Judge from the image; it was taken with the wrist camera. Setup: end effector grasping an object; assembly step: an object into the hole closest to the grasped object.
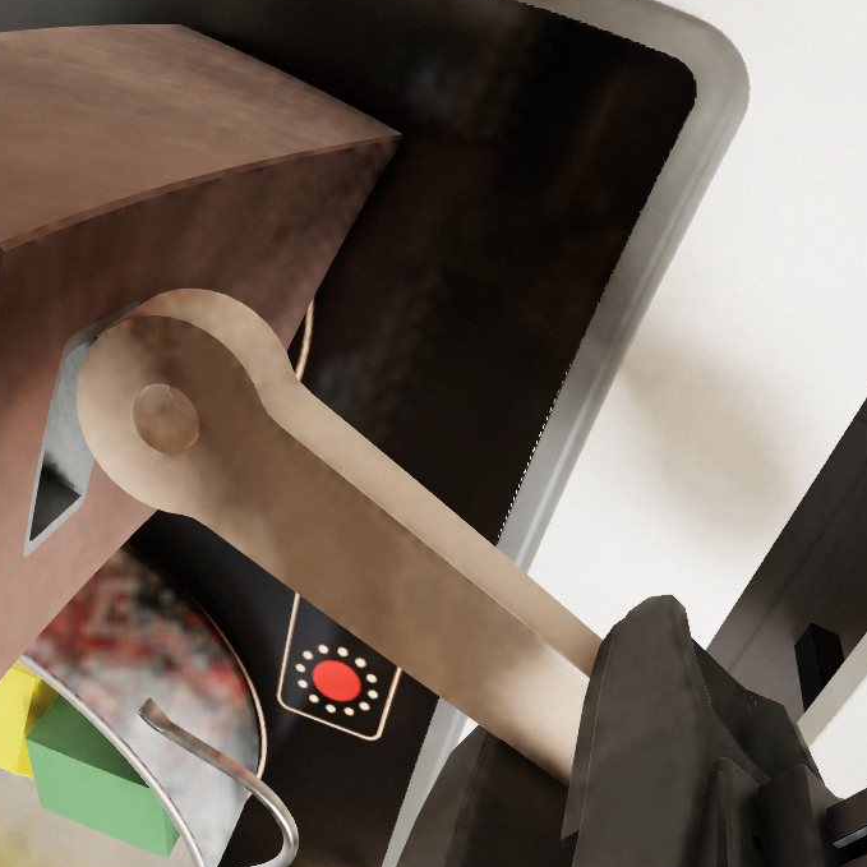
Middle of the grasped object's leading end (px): (104, 341)
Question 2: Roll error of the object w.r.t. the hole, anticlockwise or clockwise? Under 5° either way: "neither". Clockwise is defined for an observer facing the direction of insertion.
neither
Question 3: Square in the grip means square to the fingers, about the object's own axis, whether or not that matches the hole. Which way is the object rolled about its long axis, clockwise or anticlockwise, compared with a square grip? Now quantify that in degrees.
3° anticlockwise
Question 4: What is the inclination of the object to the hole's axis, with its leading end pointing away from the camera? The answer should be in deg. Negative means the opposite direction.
-10
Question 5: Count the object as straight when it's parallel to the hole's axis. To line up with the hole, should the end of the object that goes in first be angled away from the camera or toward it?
away
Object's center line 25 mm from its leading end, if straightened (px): (297, 454)
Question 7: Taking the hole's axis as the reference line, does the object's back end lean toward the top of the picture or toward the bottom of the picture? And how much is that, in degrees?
6° down
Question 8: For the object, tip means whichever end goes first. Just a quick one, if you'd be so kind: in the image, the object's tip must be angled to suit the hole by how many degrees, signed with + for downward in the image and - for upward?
+6°
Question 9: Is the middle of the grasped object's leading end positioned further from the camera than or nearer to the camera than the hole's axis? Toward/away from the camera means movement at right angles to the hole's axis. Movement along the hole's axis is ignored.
Nearer
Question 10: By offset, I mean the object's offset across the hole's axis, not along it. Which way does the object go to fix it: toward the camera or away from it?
Away from the camera, 7.5 mm.
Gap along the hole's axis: 0.5 mm
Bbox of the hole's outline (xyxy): [28, 316, 132, 544]
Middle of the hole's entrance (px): (74, 433)
